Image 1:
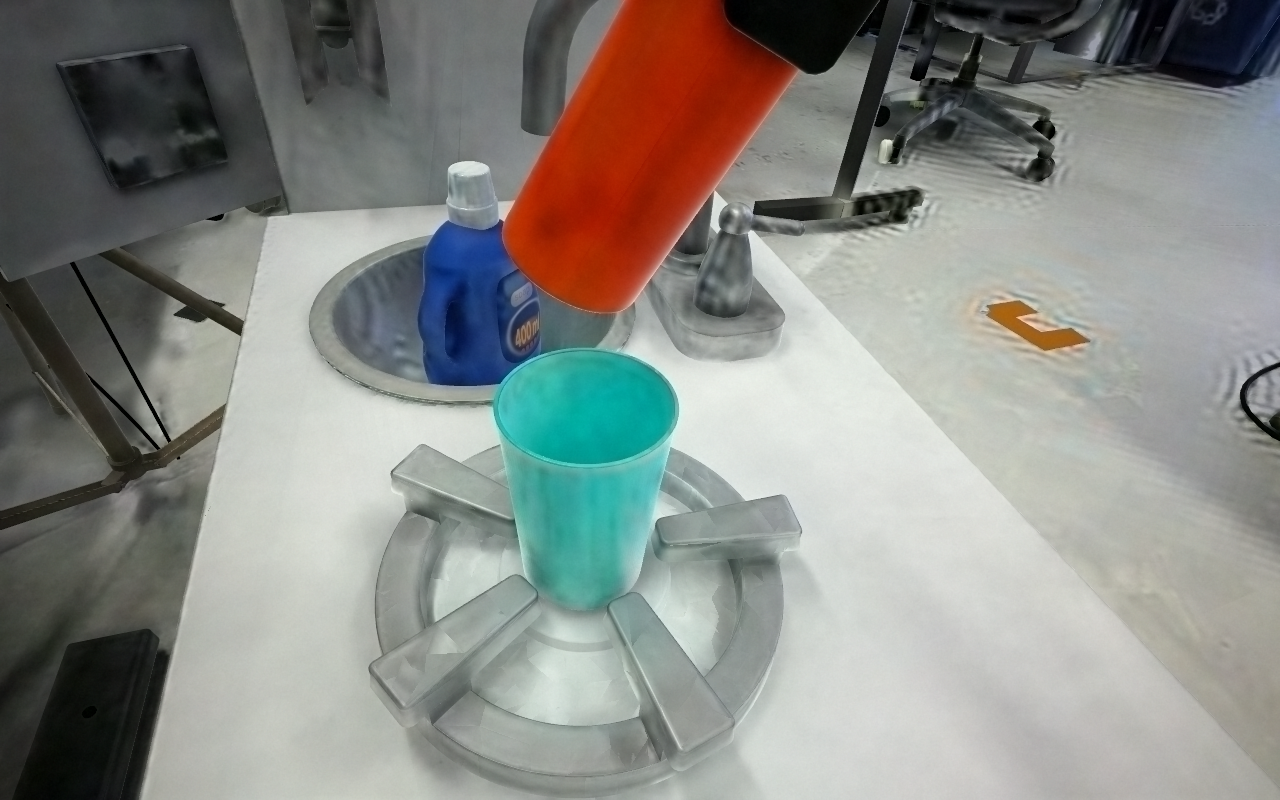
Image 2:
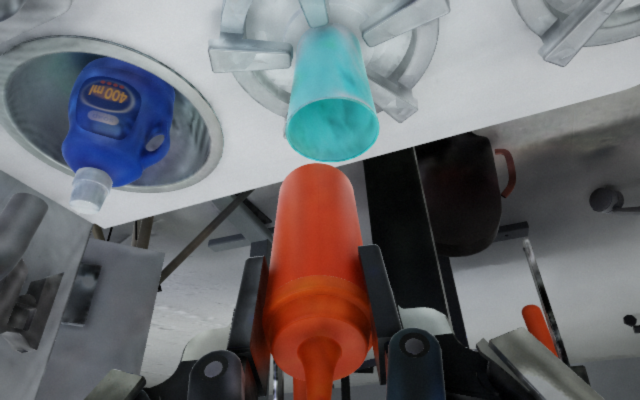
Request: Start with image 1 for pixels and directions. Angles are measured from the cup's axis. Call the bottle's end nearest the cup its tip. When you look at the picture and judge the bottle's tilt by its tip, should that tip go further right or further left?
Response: The tip should go further right.
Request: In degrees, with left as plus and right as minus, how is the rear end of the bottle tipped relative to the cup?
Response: -26°
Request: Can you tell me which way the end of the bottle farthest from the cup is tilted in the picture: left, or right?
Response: Right
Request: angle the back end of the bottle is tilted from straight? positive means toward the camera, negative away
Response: +4°
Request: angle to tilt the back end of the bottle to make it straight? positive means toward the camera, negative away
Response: -4°
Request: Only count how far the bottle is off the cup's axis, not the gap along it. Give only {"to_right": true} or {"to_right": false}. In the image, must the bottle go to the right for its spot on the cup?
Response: {"to_right": true}
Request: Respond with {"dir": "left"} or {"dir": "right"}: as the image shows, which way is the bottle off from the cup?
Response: {"dir": "left"}
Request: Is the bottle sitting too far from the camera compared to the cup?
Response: Yes
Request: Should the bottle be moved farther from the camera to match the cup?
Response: No
